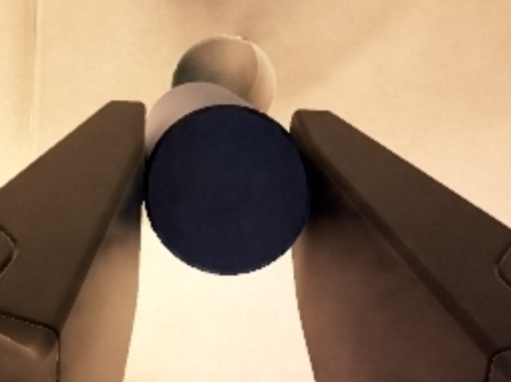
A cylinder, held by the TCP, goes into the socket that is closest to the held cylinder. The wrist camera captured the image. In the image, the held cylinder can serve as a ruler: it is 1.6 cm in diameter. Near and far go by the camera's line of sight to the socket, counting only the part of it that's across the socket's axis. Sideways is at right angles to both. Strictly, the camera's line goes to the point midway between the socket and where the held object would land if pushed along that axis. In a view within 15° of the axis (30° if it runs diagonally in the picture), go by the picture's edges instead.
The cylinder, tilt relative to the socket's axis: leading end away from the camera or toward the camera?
away

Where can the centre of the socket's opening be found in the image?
(223, 86)

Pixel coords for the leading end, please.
(199, 137)

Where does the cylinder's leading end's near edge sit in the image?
(169, 90)

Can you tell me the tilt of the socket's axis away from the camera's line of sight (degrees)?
17°

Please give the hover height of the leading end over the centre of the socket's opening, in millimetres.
18.5 mm

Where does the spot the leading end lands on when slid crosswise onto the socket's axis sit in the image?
(245, 117)

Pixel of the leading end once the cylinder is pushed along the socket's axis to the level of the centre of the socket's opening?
(182, 105)
